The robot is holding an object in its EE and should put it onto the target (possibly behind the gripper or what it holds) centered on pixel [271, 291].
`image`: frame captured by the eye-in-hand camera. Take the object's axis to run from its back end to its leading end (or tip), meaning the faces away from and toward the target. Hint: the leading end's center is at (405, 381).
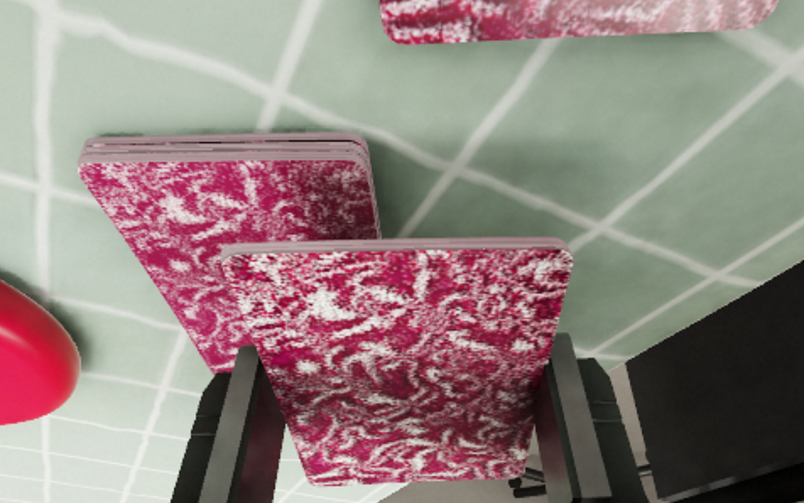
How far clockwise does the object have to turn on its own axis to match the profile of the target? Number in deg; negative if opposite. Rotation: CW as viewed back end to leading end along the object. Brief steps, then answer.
Across its leading end, its midline runs from (274, 385) to (539, 377)
Matched to the target, that would run from (274, 385) to (539, 377)
So it's rolled about 0°
Answer: 0
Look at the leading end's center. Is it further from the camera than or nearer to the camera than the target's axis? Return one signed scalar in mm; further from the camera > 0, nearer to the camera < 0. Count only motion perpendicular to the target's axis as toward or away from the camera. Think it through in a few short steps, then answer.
Leading end at (405, 381), target at (271, 291)
Gap along the axis ≈ 25.8 mm
Pushed straight on, it lands at (408, 286)
Its miss has a component of 20.2 px nearer to the camera
Scale that way ≈ 2.32 px/mm
Offset = 20.2 / 2.32 = 8.7 mm
Answer: -8.7
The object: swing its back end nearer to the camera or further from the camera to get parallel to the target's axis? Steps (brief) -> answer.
If it were straight, the object would be seen about 63° from end-on
It's seen about 57° from end-on
Its back end leans 63 - 57 = 6° nearer to the camera, so its leading end points further from the camera
Answer: Further
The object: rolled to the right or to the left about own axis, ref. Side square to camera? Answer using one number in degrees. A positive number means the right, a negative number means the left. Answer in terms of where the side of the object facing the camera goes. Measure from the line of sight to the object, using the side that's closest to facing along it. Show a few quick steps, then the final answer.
Across its leading end, its midline runs from (274, 385) to (539, 377)
Square to the camera, that would run from (272, 381) to (538, 382)
So it's rolled about 3° to the left
Answer: -3
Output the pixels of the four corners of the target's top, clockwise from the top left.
(65, 160), (368, 152), (398, 372), (213, 374)
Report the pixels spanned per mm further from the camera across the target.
2.3
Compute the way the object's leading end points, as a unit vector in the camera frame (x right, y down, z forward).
[0.00, -0.72, 0.70]
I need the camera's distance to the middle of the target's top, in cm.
14.7 cm
